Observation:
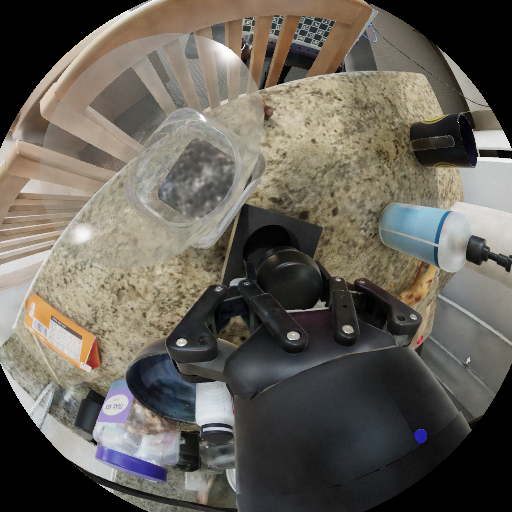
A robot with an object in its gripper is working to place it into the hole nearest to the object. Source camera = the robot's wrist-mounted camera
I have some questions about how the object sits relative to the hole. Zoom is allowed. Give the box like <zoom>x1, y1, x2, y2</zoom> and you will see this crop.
<zoom>160, 180, 320, 340</zoom>
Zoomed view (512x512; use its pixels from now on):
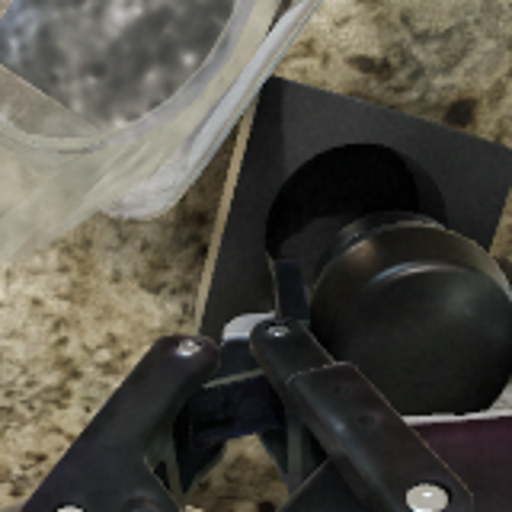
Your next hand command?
Swing the object's rear end 6° right, pivoting on its leading end. Move the object 9 mm left and 15 mm up in the image. Then push it straight in.
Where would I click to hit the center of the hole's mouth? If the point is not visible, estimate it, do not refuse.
[359, 237]
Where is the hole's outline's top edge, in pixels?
[361, 143]
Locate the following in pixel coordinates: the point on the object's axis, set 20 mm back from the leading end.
[405, 316]
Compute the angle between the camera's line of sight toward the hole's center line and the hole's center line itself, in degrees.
21°
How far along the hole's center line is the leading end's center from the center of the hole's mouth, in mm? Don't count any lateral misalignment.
Unclear from this far: about 0 to 6 mm. A closer look would settle it.
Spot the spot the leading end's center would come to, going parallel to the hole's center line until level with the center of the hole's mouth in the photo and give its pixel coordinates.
[388, 286]
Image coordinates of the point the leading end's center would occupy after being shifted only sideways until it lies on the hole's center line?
[361, 240]
